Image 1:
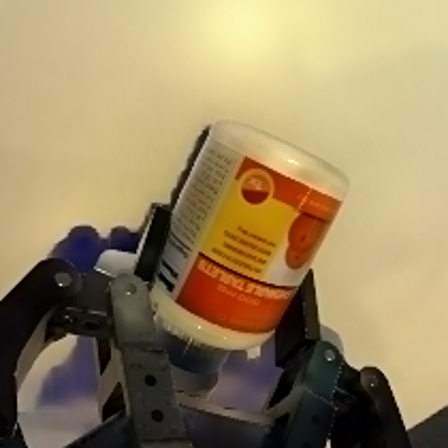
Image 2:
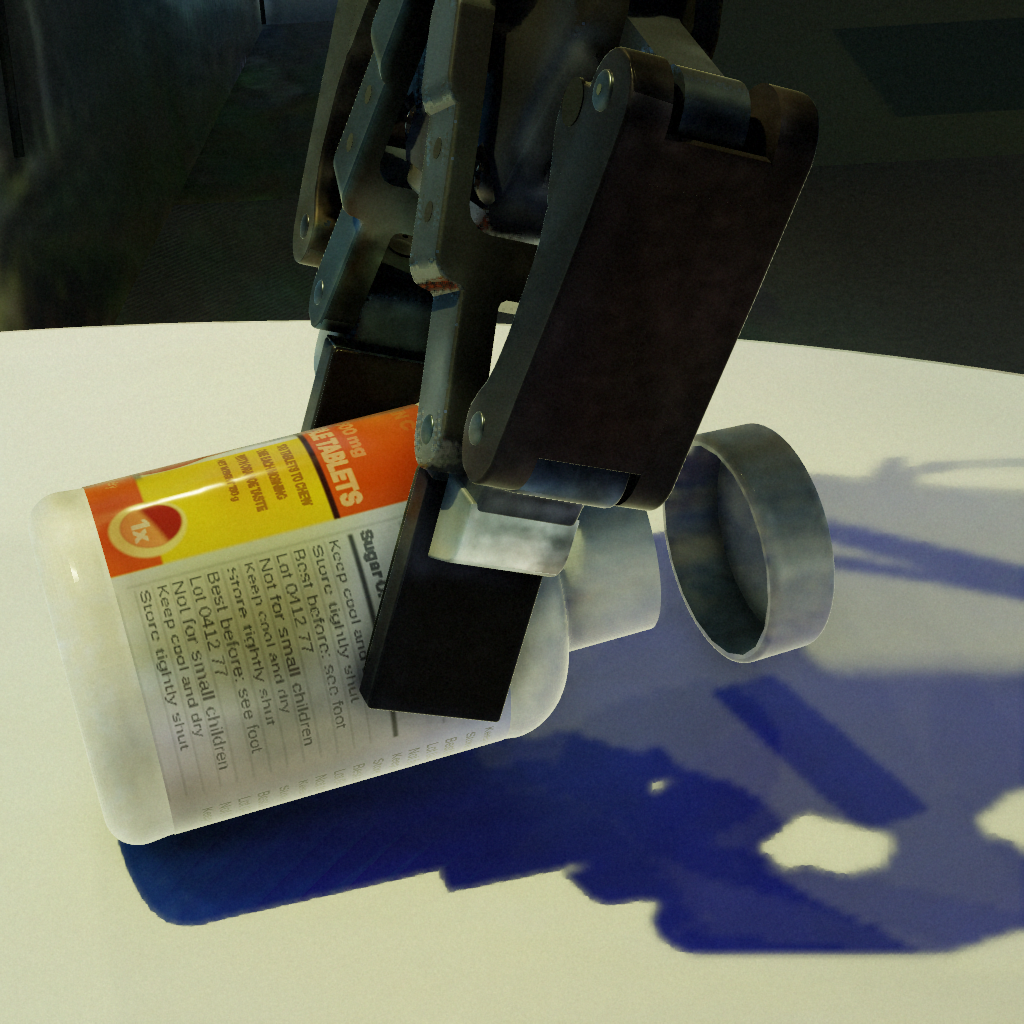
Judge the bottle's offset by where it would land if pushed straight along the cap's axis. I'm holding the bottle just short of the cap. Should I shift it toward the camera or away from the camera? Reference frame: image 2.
I should shift it away from the camera.

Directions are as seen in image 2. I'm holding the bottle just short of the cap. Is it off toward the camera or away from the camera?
It's off toward the camera.

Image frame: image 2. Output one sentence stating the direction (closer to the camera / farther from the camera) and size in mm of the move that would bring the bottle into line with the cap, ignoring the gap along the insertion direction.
Move it 6 mm farther from the camera.

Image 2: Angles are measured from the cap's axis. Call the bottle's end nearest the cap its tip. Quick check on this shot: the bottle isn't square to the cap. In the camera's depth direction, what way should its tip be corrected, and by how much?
Away from the camera, 8°

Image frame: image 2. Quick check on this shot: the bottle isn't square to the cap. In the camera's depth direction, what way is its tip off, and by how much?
Toward the camera, 8°

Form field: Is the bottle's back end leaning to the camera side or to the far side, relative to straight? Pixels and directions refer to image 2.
The back end leans 8° to the far side.

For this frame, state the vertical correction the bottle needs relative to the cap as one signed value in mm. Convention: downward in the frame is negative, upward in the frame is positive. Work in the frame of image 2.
-7 mm

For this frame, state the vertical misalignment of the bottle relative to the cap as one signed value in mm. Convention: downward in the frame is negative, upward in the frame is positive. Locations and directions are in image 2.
+7 mm

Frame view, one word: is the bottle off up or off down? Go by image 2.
up
